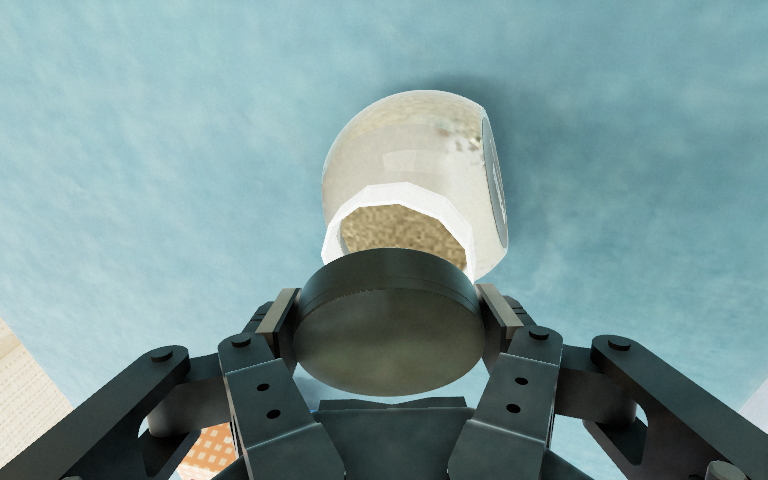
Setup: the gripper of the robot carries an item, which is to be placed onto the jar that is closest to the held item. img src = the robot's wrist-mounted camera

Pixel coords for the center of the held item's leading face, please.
(388,311)

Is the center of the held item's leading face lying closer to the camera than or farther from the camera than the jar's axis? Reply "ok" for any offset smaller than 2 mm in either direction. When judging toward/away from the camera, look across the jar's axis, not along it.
farther

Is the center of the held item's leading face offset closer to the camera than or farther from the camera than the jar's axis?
farther

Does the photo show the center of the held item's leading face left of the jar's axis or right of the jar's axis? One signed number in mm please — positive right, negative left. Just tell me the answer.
3.0

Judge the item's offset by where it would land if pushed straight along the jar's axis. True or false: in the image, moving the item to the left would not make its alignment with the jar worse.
True

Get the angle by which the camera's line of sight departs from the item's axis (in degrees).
52°

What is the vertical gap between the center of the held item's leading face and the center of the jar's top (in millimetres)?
11.3 mm

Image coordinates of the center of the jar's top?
(394,268)

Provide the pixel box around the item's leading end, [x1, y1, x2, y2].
[299, 246, 477, 358]

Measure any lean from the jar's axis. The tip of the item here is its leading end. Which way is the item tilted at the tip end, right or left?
Left

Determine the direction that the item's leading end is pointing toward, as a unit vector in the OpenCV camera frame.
[-0.01, -0.67, 0.74]

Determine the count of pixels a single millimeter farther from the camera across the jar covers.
2.0

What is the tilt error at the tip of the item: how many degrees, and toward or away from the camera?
4° toward the camera

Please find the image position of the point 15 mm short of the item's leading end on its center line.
(389,346)

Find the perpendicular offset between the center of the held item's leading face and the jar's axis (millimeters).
11.3 mm
